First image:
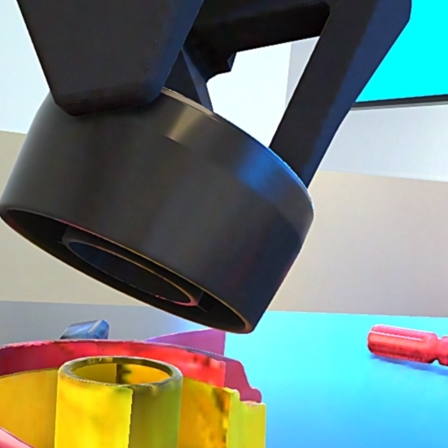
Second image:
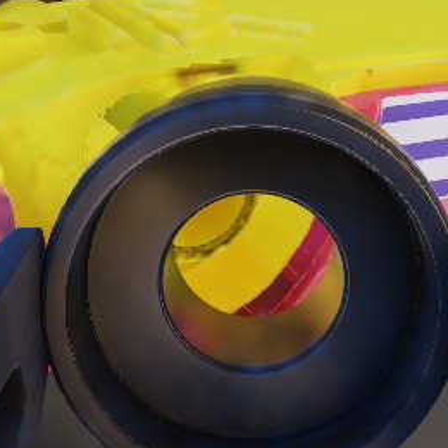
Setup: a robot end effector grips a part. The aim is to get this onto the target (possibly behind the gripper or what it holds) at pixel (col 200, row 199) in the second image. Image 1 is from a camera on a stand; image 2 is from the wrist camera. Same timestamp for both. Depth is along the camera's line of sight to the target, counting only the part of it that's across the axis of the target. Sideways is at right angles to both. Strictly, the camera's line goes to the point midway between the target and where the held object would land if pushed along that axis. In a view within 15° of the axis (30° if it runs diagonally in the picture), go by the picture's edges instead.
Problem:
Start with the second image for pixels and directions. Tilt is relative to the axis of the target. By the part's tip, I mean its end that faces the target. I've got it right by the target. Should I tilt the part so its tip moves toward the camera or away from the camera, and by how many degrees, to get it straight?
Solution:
Tip toward the camera, 24°

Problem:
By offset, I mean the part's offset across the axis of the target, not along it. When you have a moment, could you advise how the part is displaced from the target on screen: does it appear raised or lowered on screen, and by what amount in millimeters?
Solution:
Raised, 0.8 mm

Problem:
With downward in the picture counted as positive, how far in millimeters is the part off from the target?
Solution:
-0.8 mm
